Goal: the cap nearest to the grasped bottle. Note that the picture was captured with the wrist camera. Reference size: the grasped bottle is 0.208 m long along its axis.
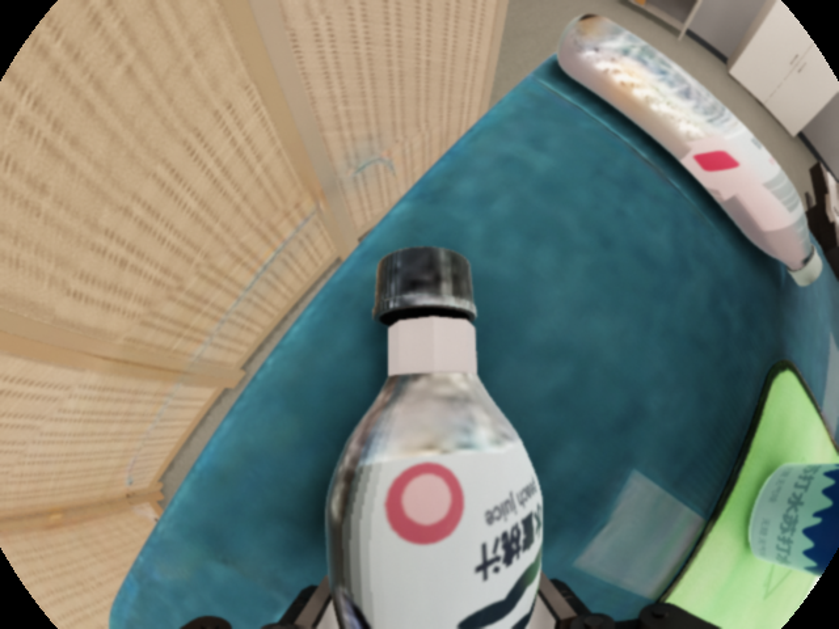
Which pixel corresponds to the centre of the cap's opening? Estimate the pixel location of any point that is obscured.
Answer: (424, 319)
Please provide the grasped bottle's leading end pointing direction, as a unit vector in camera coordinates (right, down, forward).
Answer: [-0.01, -0.96, 0.27]
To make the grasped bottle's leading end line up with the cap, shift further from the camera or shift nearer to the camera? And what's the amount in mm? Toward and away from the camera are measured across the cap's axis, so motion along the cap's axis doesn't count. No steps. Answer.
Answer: 0.8 mm nearer
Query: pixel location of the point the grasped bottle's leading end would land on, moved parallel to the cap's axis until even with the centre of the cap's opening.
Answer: (431, 320)
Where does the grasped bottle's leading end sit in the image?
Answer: (431, 327)
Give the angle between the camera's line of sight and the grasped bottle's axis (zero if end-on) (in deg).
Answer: 77
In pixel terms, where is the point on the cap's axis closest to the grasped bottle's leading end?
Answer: (424, 327)
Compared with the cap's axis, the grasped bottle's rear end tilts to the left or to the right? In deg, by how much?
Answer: 0°
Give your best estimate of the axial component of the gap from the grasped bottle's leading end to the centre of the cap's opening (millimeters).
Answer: 2.5
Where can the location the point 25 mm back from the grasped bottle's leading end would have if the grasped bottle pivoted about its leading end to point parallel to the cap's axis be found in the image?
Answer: (433, 405)
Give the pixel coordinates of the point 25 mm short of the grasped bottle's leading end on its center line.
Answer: (433, 405)
